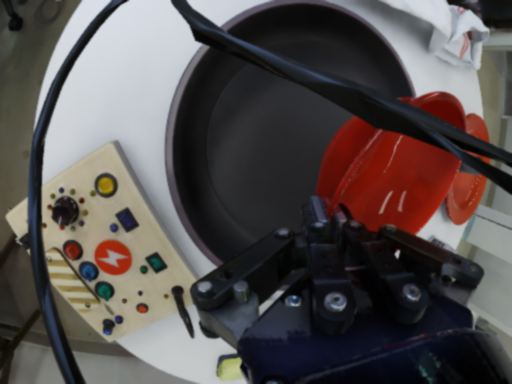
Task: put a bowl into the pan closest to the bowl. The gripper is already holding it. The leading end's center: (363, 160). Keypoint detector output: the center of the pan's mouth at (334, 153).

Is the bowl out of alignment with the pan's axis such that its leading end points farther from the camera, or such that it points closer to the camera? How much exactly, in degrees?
Closer, 7°
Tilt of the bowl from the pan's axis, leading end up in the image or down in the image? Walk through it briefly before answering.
Leading end at (363, 160)
50 mm back along its center line: (404, 192)
If it were straight, that would be at (408, 172)
The difference has a component of 21.5 px down in the image
At about 1.34 px/mm, that's 21.5 / 1.34 = 16.0 mm
Its rear end leans asin(16.0 / 50) = 19° that way, so its leading end points up in the image
=> Up
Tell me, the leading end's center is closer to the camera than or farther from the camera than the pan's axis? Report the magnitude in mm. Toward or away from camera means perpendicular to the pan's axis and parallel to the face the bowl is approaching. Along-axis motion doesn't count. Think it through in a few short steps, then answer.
Leading end at (363, 160), pan at (334, 153)
Gap along the axis ≈ 38.2 mm
Pushed straight in, it lands at (337, 154)
Its miss has a component of 3.3 px farther from the camera
Scale that way ≈ 0.78 px/mm
Offset = 3.3 / 0.78 = 4.2 mm
=> Farther, 4.2 mm
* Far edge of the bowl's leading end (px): (391, 165)
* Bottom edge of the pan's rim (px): (299, 285)
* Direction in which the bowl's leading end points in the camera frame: [-0.37, -0.56, 0.74]
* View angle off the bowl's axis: 54°
